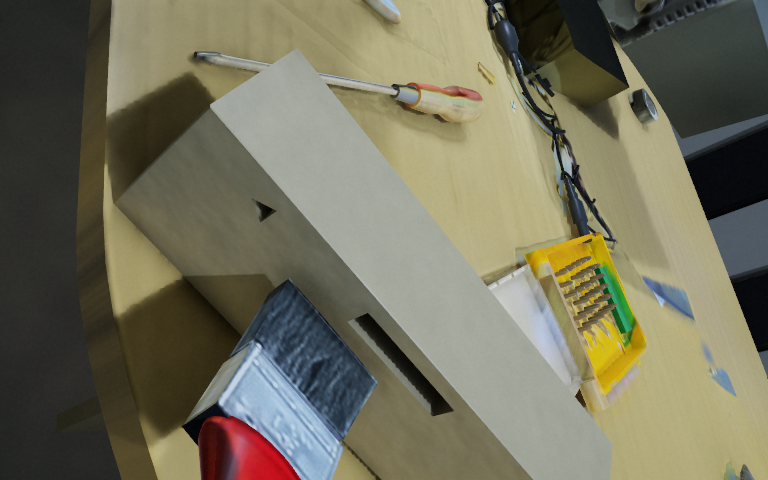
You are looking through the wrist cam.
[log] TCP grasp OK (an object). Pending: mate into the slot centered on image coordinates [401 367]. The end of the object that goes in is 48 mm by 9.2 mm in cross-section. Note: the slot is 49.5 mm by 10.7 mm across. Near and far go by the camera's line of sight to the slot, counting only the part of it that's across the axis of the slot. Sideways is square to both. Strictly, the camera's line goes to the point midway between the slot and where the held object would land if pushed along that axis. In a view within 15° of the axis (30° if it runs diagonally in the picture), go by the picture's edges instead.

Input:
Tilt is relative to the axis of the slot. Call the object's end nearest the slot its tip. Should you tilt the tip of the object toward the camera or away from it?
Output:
toward
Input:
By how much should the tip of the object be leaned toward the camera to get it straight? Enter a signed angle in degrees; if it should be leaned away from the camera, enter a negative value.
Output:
23°
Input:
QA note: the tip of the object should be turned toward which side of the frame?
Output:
Right
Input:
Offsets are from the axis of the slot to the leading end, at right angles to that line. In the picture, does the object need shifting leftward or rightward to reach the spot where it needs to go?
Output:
It needs shifting rightward.
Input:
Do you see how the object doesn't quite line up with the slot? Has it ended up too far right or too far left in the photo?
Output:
It's ended up too far left.
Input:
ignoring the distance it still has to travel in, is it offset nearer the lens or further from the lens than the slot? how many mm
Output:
nearer the lens, 2.9 mm
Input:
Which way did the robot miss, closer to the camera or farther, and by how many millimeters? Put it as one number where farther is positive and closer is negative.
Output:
-2.9 mm
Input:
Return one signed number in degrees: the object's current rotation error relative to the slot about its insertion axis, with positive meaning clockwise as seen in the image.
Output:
-2
